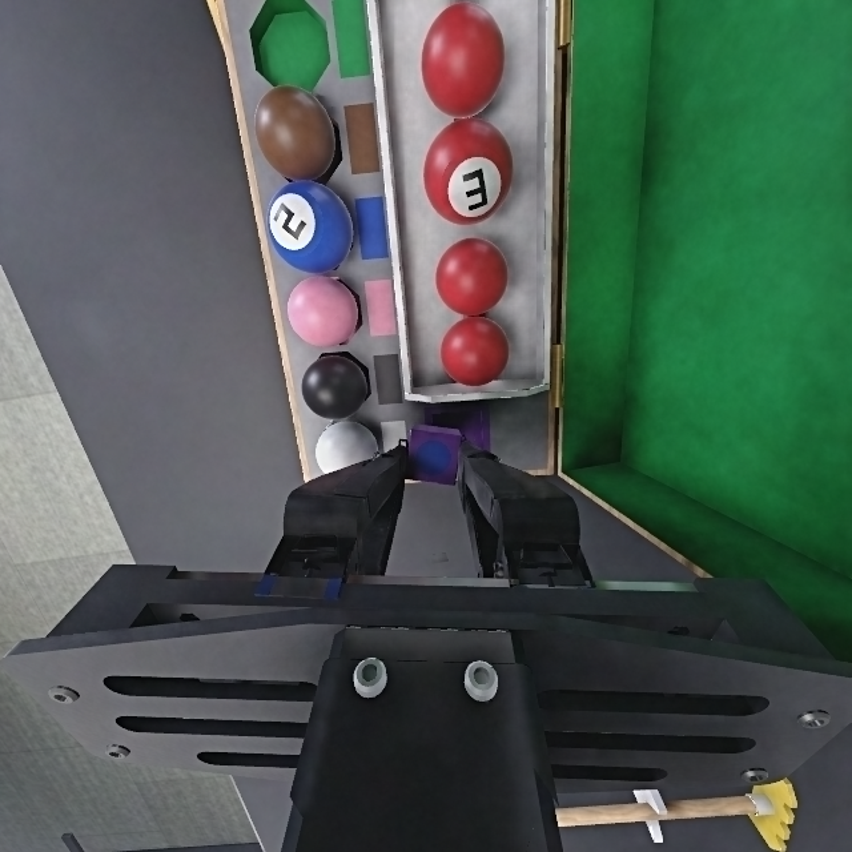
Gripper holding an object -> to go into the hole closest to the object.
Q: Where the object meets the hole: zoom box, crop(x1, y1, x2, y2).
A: crop(340, 350, 500, 510)
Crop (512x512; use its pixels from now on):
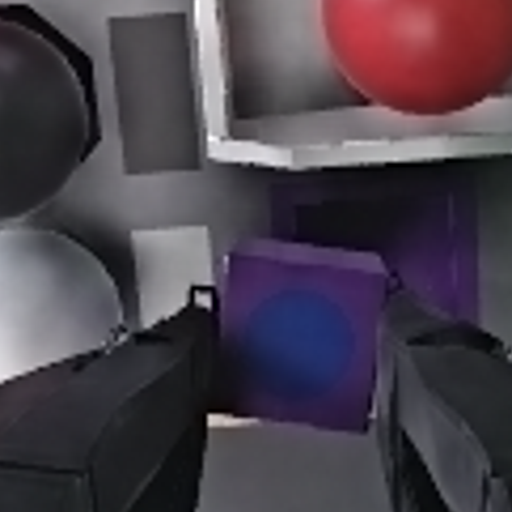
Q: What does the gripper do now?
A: Swing the object's rear end 10° to the far side, pivoting on its leading end. Twist it 11° counterclockwise, as seen from its rear end. Shift the object 12 mm right and 2 mm to the near side. Then slide it straight in.
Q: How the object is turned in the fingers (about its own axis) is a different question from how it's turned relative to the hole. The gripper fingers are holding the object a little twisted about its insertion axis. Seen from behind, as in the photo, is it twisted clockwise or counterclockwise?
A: Clockwise
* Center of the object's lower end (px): (299, 316)
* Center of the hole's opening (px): (376, 276)
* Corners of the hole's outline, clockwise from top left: (291, 203), (455, 195), (458, 347), (300, 354)
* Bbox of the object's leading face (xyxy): [218, 234, 381, 397]
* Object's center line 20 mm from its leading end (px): (298, 342)
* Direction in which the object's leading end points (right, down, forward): [0.03, -0.11, 0.99]
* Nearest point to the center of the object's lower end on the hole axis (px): (379, 295)
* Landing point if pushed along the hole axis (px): (300, 296)
